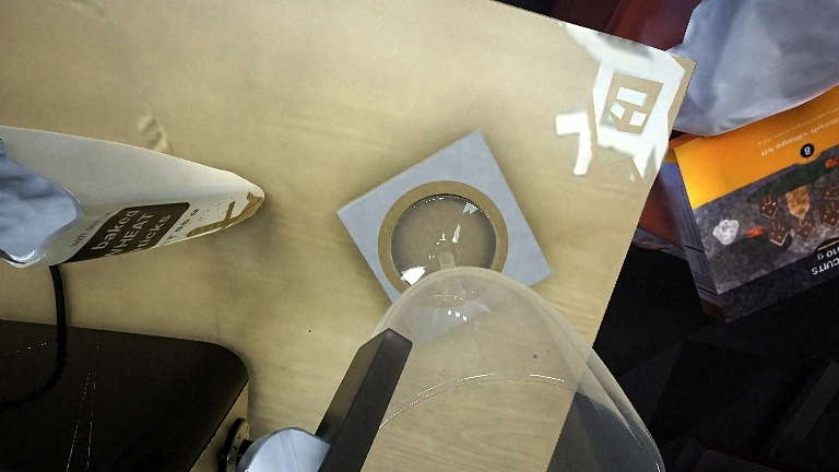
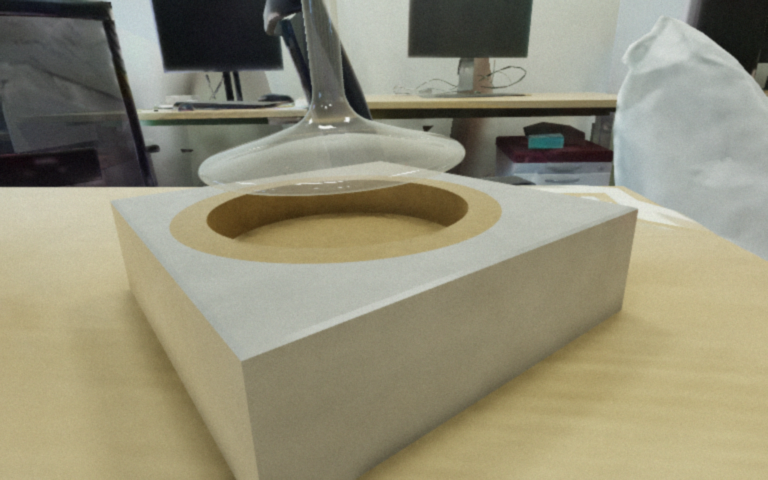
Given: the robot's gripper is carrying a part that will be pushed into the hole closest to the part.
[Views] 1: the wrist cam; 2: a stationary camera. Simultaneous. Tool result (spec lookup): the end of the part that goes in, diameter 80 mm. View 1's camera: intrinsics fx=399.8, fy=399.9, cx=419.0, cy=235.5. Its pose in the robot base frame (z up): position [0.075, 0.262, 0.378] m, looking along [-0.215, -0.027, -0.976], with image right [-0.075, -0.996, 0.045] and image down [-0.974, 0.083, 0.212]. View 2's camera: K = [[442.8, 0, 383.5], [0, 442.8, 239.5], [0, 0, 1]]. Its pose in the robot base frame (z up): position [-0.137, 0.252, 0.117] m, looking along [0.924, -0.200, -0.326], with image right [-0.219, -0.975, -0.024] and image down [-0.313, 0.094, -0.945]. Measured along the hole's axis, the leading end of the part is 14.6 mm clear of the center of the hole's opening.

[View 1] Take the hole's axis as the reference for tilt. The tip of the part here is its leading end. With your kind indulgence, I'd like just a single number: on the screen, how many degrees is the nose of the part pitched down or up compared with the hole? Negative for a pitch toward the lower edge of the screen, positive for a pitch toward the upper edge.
+3°

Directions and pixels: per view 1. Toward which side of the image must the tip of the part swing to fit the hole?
Left

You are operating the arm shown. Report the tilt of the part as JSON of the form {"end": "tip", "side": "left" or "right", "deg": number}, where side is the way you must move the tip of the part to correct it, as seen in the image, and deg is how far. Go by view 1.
{"end": "tip", "side": "left", "deg": 2}
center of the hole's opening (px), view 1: [443, 246]
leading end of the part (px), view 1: [444, 249]
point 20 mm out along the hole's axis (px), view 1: [446, 253]
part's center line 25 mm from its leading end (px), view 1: [446, 261]
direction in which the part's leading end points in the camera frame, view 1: [0.00, -0.27, 0.96]
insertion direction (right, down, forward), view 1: [-0.04, -0.21, 0.98]
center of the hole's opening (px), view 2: [340, 204]
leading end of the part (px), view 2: [334, 158]
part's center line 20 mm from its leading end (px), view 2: [328, 91]
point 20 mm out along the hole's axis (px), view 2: [336, 141]
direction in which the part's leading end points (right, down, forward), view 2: [0.06, 0.92, 0.39]
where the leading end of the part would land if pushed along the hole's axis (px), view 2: [337, 204]
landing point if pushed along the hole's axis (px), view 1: [442, 245]
